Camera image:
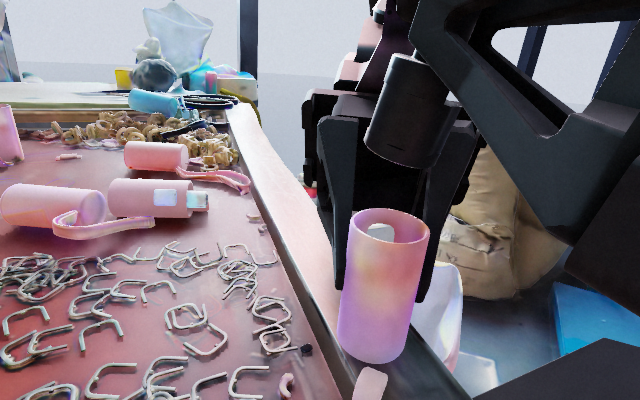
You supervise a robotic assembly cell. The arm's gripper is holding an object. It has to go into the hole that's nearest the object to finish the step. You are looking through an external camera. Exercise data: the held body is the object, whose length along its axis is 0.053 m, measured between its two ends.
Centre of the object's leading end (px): (398, 152)
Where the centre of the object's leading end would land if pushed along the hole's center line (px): (386, 222)
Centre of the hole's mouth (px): (389, 224)
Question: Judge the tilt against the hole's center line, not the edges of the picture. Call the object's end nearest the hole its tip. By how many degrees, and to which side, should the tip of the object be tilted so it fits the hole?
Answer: 12° to the right
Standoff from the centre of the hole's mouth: 28.8 mm
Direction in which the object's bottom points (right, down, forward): [-0.26, 0.85, 0.46]
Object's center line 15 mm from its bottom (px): (414, 113)
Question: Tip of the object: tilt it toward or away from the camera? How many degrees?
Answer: Toward, 2°
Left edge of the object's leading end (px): (363, 140)
